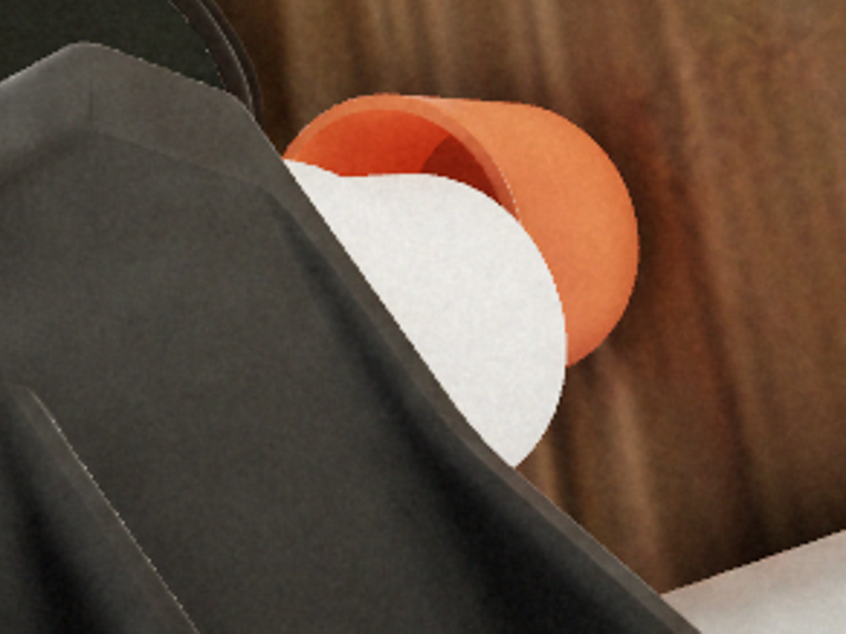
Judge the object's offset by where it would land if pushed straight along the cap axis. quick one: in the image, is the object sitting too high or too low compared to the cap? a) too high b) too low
b
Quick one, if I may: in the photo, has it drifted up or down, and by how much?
Down, 7 mm
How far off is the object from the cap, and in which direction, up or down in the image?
7 mm down
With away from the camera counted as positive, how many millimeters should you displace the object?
8 mm
